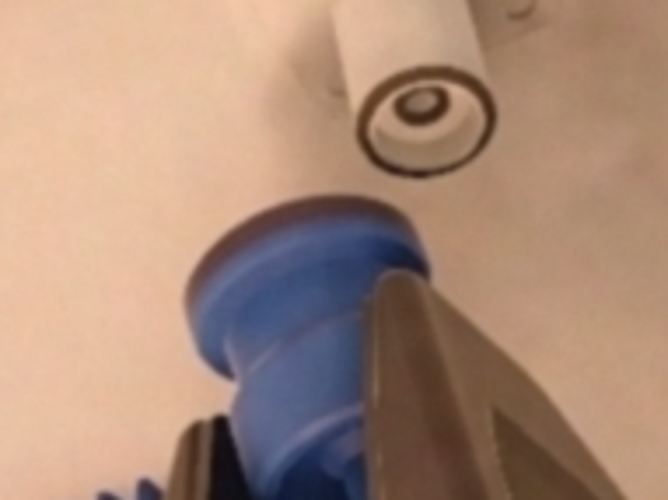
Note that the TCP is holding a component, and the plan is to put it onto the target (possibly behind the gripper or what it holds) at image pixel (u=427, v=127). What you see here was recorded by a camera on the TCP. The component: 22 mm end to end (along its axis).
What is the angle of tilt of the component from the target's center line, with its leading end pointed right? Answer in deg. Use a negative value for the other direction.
-7.9
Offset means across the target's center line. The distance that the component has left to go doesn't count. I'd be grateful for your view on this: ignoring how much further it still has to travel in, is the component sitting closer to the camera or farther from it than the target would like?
farther
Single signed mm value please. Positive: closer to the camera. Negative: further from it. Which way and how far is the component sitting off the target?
-5
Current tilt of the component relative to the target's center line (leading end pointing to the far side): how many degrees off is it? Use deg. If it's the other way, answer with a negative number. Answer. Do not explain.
-11.3
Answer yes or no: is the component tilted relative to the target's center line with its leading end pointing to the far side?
no
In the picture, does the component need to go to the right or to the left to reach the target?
It needs to go to the right.
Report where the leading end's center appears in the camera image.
(300, 271)
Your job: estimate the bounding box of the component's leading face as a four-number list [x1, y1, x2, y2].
[180, 188, 418, 348]
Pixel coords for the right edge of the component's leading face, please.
(417, 233)
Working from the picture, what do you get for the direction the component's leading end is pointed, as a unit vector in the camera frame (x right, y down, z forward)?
[-0.27, -0.75, 0.60]
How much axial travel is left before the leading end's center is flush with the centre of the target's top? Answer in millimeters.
4 mm
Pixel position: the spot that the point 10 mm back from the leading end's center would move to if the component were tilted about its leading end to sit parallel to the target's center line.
(320, 388)
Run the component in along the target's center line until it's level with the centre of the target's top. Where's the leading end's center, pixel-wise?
(291, 223)
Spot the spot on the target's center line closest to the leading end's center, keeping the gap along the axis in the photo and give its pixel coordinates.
(438, 174)
